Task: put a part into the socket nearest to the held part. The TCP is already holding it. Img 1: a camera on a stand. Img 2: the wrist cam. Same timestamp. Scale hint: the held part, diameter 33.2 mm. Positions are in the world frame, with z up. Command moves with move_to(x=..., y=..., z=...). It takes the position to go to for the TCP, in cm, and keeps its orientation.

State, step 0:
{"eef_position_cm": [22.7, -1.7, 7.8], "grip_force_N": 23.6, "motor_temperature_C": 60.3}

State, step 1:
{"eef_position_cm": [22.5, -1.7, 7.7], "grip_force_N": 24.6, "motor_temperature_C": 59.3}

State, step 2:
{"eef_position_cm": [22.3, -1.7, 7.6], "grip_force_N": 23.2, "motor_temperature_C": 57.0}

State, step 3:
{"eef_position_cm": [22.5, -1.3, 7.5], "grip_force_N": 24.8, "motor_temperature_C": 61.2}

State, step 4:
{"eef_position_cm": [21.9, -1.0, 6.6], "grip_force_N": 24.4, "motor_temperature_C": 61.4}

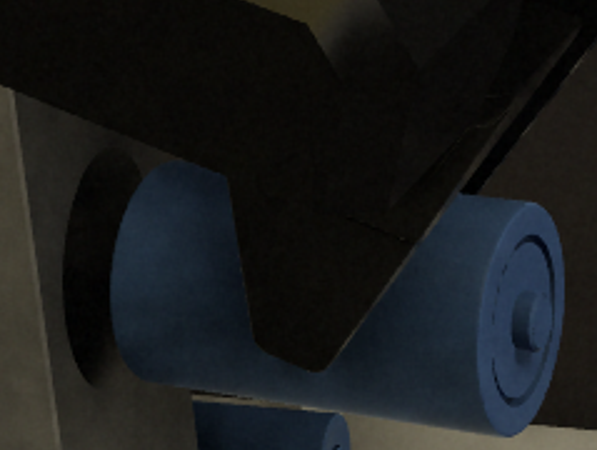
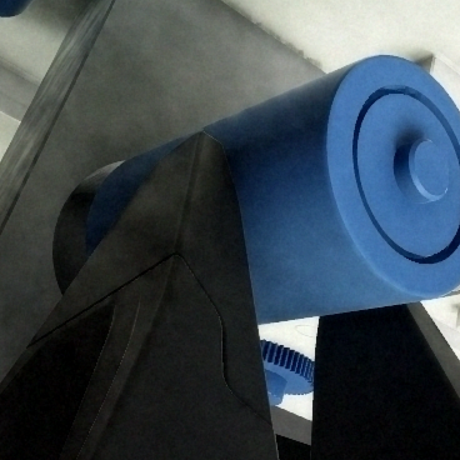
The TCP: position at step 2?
[22.3, -1.7, 7.6]

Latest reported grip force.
24.4 N
